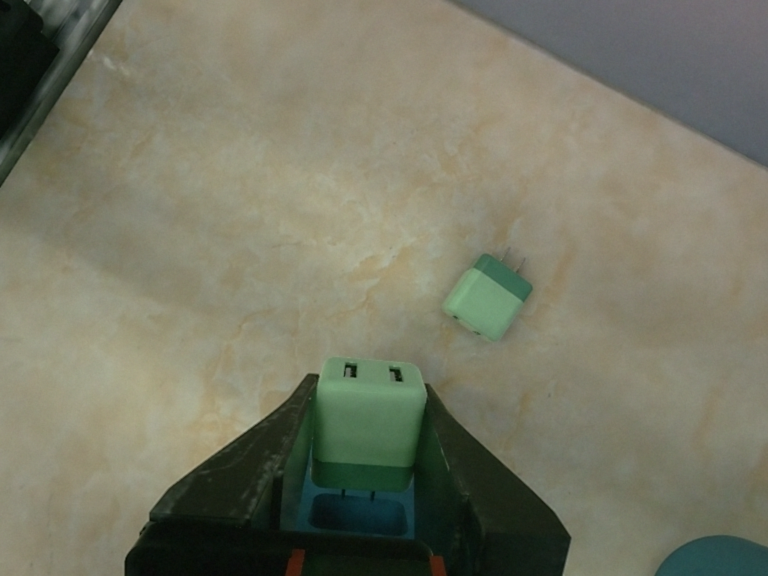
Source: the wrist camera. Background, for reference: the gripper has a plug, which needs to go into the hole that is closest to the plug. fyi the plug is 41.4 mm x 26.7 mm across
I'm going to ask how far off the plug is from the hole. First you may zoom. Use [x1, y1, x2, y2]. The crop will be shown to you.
[230, 286, 520, 576]
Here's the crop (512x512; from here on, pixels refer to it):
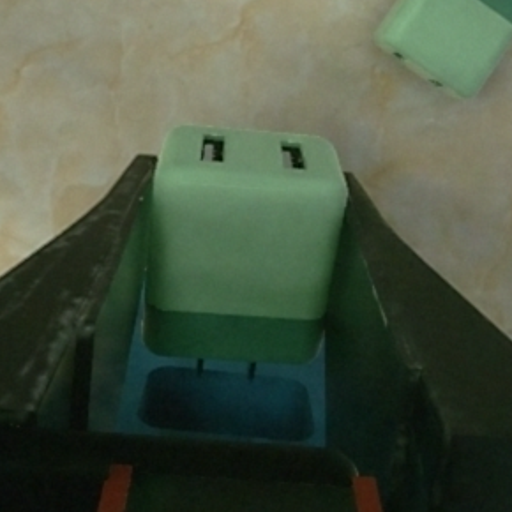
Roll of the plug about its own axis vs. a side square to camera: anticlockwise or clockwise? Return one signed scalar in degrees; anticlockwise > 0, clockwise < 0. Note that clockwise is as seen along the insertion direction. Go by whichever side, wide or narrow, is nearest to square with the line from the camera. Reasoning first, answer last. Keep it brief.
Across its leading end, its midline runs from [195, 373] to [252, 377]
Square to the camera, that would run from [196, 371] to [252, 378]
So it's rolled about 5° anticlockwise
Answer: +5
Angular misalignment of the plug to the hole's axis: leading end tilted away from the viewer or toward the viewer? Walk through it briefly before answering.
If it were straight, the plug would be seen about 64° from end-on
It's seen about 44° from end-on
Its rear end leans 64 - 44 = 20° toward the viewer, so its leading end points away from the viewer
Answer: Away
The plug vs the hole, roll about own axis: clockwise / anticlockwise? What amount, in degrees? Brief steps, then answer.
Across its leading end, its midline runs from [195, 373] to [252, 377]
Matched to the hole, that would run from [196, 372] to [252, 377]
So it's rolled about 2° anticlockwise
Answer: 2° anticlockwise
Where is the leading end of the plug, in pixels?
[224, 375]
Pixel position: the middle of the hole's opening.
[227, 400]
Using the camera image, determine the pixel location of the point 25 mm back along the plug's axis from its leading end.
[235, 290]
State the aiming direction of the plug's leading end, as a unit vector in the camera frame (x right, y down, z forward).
[-0.12, 0.96, 0.24]
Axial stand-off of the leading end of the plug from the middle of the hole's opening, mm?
6.8 mm
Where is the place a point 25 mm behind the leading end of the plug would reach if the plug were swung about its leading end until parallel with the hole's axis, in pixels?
[236, 272]
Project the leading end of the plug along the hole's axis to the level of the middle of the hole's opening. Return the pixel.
[221, 403]
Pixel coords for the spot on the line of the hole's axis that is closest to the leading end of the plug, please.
[230, 372]
